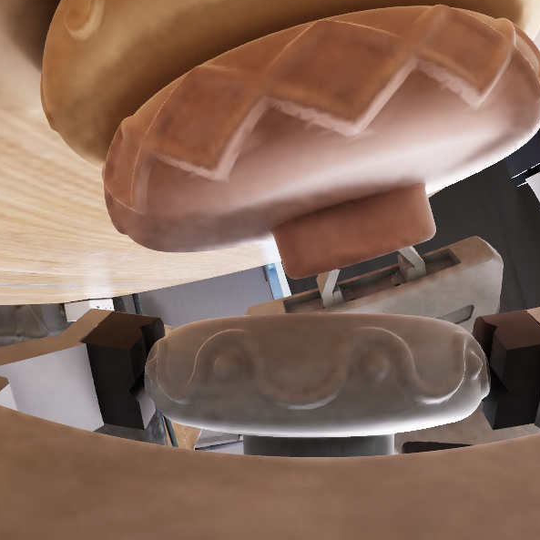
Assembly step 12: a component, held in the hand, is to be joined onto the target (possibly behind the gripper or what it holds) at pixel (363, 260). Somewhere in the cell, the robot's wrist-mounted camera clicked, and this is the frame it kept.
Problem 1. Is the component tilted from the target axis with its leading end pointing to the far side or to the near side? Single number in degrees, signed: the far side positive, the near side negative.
20

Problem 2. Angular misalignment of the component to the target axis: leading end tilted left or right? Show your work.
Leading end at [317, 342]
20 mm back along its center line: [318, 445]
If it were straight, that would be at [346, 434]
The difference has a component of 26.0 px left
At about 5.44 px/mm, that's 26.0 / 5.44 = 4.8 mm
Its rear end leans asin(4.8 / 20) = 14° that way, so its leading end points right
=> right

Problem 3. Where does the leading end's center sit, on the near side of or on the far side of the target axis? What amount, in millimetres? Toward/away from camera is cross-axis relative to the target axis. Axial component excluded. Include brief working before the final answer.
Leading end at [317, 342], target at [363, 260]
Gap along the axis ≈ 13.0 mm
Pushed straight on, it lands at [298, 278]
Its miss has a component of 0.6 px to the far side
Scale that way ≈ 0.05 px/mm
Offset = 0.6 / 0.05 = 12.0 mm
=> far side, 12.0 mm

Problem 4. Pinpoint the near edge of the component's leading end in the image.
[311, 307]
